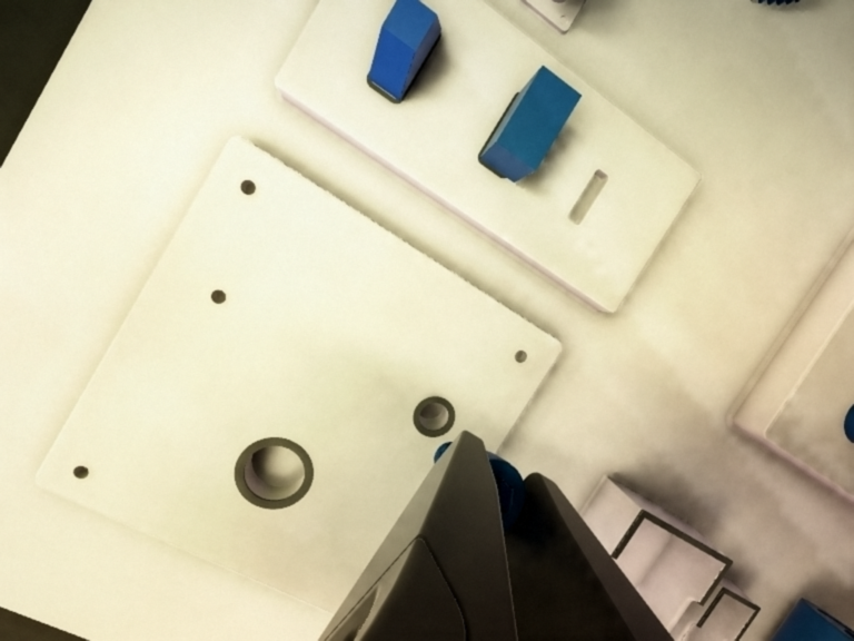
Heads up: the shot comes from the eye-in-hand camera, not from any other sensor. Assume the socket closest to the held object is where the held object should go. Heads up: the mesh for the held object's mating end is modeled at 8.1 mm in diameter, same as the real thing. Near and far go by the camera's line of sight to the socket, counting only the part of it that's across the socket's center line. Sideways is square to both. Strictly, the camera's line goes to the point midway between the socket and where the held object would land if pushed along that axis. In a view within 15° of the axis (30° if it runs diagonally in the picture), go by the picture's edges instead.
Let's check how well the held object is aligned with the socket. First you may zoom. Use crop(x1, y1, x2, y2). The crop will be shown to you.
crop(390, 390, 510, 510)
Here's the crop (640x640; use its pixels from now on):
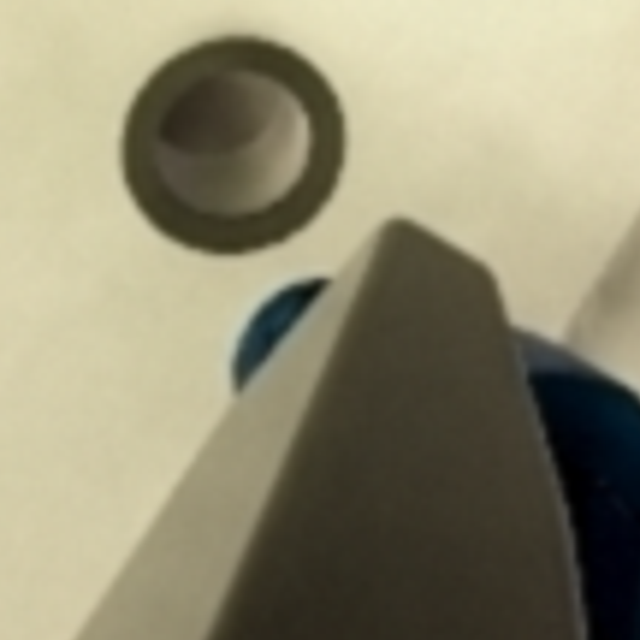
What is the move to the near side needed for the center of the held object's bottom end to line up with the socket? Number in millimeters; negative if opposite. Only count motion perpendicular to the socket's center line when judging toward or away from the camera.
0.2
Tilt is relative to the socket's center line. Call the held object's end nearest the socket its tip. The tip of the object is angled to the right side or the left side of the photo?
It is angled to the left side.
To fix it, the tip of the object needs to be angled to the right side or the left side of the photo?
It needs to be angled to the right side.
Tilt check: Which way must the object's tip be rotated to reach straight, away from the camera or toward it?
The tip must be rotated 11° toward the camera.
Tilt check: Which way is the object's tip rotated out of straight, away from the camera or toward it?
The tip is rotated 11° away from the camera.
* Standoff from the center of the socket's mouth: 26.2 mm
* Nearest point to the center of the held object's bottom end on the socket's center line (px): (318, 362)
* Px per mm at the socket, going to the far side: 16.8
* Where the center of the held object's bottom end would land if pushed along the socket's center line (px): (233, 151)
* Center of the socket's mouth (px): (234, 146)
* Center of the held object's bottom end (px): (316, 368)
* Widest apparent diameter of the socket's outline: 158 px
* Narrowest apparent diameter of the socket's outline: 147 px
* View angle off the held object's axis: 20 deg
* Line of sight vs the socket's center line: 23 deg
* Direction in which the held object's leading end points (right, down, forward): [-0.20, 0.10, 0.97]
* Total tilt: 14 deg
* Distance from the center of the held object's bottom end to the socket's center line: 0.3 mm
